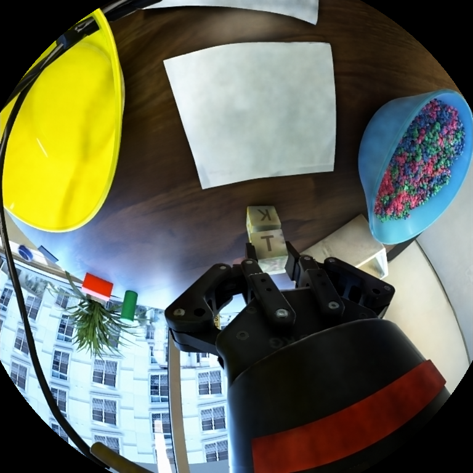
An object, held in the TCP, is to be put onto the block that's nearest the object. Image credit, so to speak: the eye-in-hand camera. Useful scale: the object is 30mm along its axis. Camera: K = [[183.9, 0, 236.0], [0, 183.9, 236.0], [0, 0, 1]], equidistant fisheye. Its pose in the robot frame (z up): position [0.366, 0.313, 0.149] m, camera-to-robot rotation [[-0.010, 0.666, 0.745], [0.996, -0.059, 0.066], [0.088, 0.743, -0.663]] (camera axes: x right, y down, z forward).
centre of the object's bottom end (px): x=266, y=240
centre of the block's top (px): x=265, y=235
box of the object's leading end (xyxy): [249, 228, 281, 251]
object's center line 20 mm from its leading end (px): x=269, y=257
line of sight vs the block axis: 50°
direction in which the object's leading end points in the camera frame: [-0.04, -0.75, 0.66]
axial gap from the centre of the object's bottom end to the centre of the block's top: 6 mm
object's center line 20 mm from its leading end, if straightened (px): x=270, y=257
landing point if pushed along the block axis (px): x=265, y=236

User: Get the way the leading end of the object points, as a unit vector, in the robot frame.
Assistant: [-0.01, 0.05, -1.00]

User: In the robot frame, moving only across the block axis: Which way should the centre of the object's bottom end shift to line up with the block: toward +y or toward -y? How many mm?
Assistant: 0 mm

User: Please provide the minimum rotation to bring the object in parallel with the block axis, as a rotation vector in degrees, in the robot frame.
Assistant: [-3, 0, 0]

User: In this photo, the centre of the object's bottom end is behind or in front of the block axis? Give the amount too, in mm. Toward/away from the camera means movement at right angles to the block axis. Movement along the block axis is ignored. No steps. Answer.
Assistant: 2 mm behind

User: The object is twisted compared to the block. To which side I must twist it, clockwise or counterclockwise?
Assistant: Clockwise

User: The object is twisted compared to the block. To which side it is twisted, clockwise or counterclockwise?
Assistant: Counterclockwise

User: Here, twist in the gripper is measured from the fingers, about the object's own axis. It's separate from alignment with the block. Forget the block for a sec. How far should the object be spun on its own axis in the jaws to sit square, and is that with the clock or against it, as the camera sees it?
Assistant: 8 degrees with the clock

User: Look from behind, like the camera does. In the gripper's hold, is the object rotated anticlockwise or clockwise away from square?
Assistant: It's rotated anticlockwise by 8 degrees.
